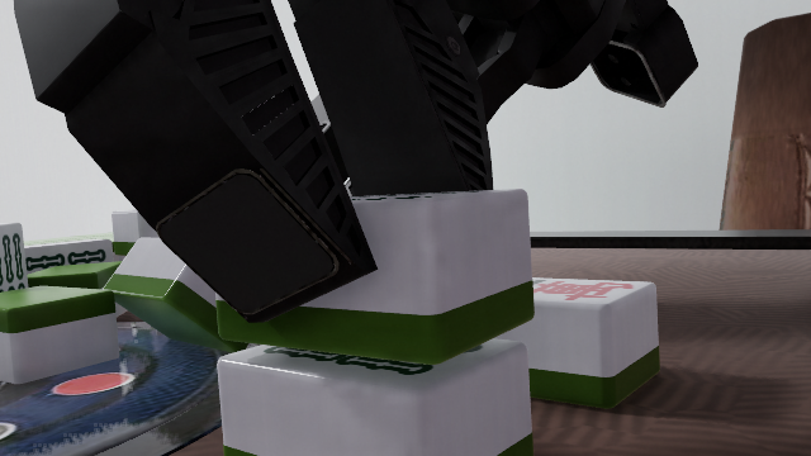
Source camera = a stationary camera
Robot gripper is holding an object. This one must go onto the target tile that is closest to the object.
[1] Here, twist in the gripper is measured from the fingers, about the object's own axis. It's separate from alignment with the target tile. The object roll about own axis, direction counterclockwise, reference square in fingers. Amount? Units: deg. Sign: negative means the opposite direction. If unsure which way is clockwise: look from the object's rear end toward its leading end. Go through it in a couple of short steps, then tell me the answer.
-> Across its leading end, its midline runs from [281, 321] to [494, 341]
Square in the fingers, that would run from [282, 321] to [494, 341]
So it's rolled about 0°
Answer: 0

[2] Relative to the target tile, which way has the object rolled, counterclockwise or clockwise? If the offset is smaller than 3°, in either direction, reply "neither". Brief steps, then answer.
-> Across its leading end, its midline runs from [281, 321] to [494, 341]
Matched to the target tile, that would run from [287, 320] to [489, 343]
So it's rolled about 4° counterclockwise
Answer: counterclockwise

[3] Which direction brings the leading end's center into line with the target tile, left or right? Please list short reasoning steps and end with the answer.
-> Leading end at [376, 330], target tile at [369, 348]
Gap along the axis ≈ 3.5 mm
Pushed straight on, it lands at [378, 348]
Its miss has a component of 8.7 px right
Scale that way ≈ 5.31 px/mm
Offset = 8.7 / 5.31 = 1.6 mm
Answer: left
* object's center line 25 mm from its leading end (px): [368, 197]
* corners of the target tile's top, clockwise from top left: [210, 356], [340, 320], [532, 340], [414, 392]
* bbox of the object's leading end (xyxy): [213, 305, 539, 369]
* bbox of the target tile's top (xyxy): [210, 320, 532, 392]
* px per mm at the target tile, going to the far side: 1.2
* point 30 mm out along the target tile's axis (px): [358, 190]
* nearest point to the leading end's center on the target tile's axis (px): [368, 330]
